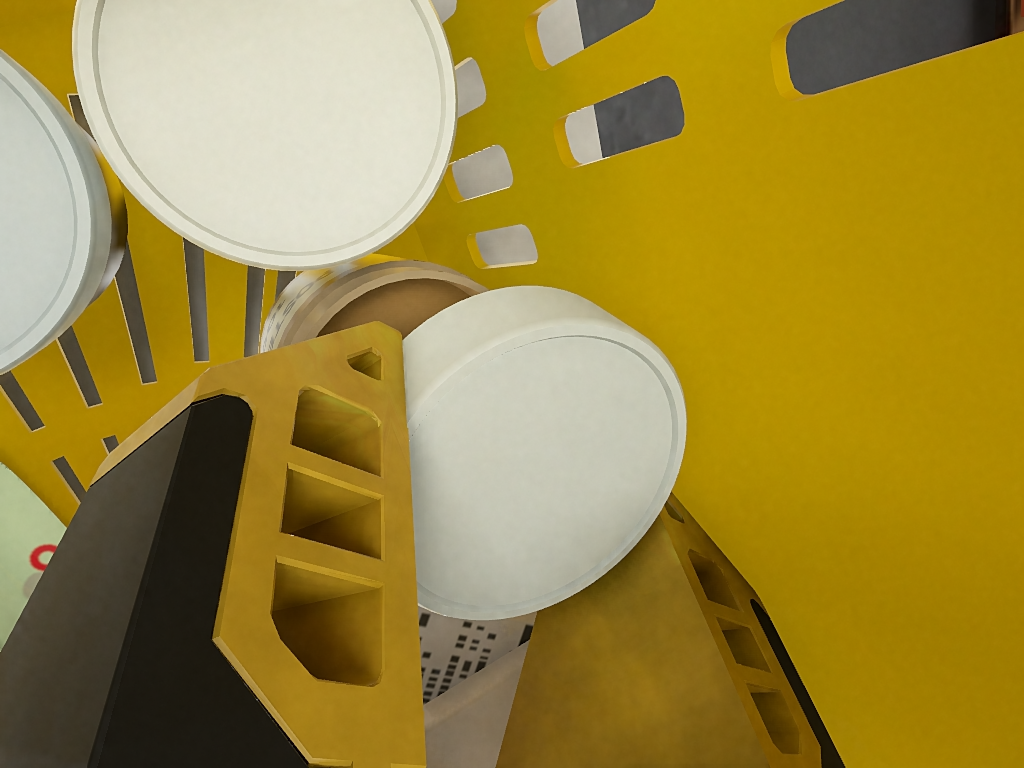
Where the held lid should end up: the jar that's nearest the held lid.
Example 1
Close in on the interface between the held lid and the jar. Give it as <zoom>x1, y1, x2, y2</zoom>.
<zoom>160, 160, 740, 740</zoom>
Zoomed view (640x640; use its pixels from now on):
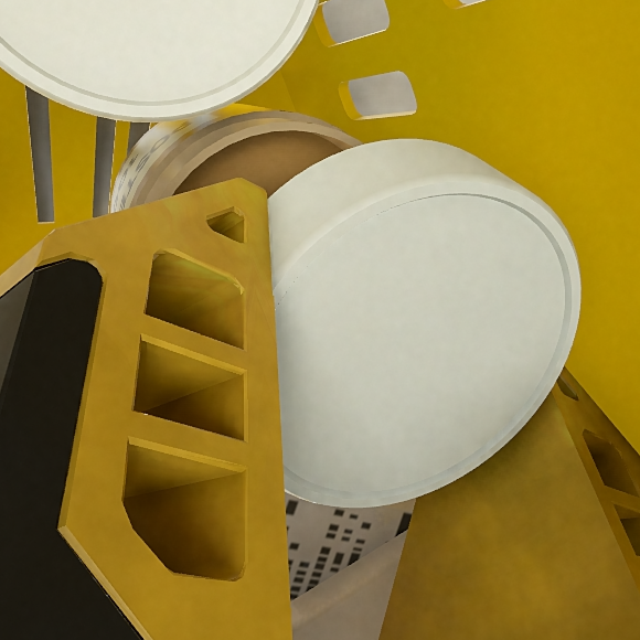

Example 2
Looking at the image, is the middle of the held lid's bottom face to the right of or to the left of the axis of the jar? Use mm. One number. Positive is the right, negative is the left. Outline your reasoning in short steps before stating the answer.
Leading end at [381, 305], jar at [290, 268]
Gap along the axis ≈ 14.7 mm
Pushed straight on, it lands at [348, 282]
Its miss has a component of 57.1 px to the right
Scale that way ≈ 5.64 px/mm
Offset = 57.1 / 5.64 = 10.1 mm
Answer: 10.1

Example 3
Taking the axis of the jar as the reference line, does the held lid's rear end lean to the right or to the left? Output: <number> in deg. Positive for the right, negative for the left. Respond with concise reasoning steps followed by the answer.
Leading end at [381, 305]
10 mm back along its center line: [409, 340]
If it were straight, that would be at [408, 325]
The difference has a component of 2.2 px to the right
At about 6.37 px/mm, that's 2.2 / 6.37 = 0.3 mm
Its rear end leans asin(0.3 / 10) = 2° that way, so its leading end points to the left
Answer: 2

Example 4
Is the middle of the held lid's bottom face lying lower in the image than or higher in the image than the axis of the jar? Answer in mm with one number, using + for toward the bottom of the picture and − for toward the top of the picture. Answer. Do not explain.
3.5

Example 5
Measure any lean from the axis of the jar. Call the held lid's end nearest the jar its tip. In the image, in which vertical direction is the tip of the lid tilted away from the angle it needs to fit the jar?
Up

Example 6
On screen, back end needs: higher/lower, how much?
Higher, 14°

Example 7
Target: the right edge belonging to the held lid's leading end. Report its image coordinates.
[525, 283]

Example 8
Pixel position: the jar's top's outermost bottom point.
[295, 403]

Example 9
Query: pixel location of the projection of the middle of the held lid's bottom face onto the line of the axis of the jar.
[318, 291]
